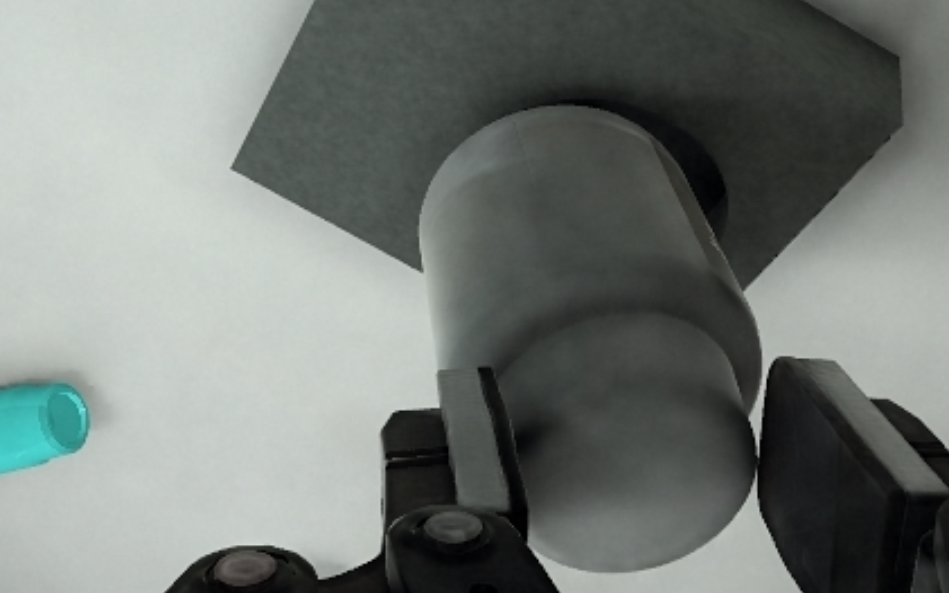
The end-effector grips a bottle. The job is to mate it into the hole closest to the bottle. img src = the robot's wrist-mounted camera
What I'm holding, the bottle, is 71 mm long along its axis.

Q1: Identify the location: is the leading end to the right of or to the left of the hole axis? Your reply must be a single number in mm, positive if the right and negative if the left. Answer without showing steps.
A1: -6
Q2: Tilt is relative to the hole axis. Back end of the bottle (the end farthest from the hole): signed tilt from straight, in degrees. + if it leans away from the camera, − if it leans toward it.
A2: -14°
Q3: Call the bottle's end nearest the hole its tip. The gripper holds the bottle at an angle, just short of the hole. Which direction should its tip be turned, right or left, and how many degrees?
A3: Right, 15 degrees
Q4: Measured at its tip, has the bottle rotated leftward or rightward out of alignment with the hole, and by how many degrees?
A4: Leftward, 15°
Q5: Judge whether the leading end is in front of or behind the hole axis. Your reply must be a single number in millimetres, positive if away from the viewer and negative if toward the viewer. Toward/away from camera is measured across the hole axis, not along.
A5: -3
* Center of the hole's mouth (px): (592, 204)
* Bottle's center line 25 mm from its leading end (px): (574, 291)
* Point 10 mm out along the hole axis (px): (584, 239)
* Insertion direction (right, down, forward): [0.25, -0.64, 0.73]
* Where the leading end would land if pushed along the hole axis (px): (561, 183)
